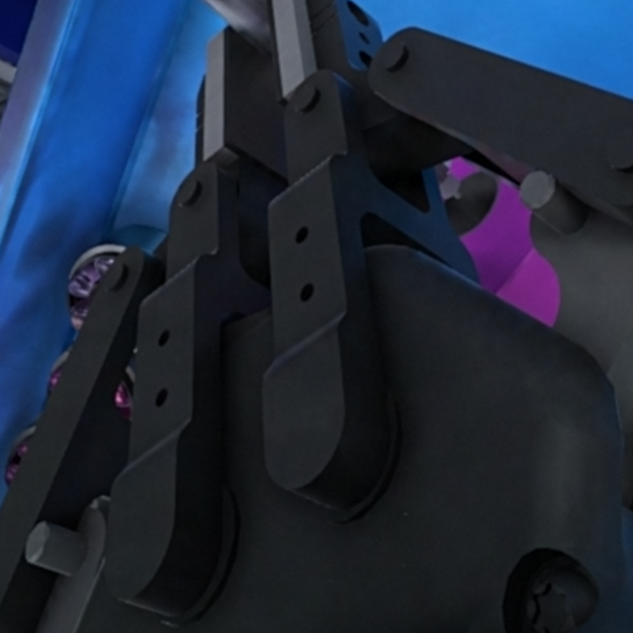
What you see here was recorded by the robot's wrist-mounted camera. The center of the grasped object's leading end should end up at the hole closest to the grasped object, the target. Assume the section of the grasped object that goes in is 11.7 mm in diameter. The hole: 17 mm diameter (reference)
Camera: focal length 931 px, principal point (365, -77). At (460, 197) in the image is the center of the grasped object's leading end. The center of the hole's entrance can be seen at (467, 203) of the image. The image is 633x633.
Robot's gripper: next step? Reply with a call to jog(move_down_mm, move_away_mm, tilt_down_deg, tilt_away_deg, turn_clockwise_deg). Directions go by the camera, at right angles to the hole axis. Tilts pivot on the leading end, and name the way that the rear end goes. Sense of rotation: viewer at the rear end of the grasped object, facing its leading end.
jog(0.0, -2.0, -1, 1, 0)

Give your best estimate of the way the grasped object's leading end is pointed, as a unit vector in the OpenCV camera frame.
[0.68, 0.67, 0.30]

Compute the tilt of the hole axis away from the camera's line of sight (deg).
57 degrees

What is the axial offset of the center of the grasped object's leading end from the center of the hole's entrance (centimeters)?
0.1 cm

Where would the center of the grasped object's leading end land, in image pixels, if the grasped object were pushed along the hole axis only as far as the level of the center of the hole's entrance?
(464, 200)
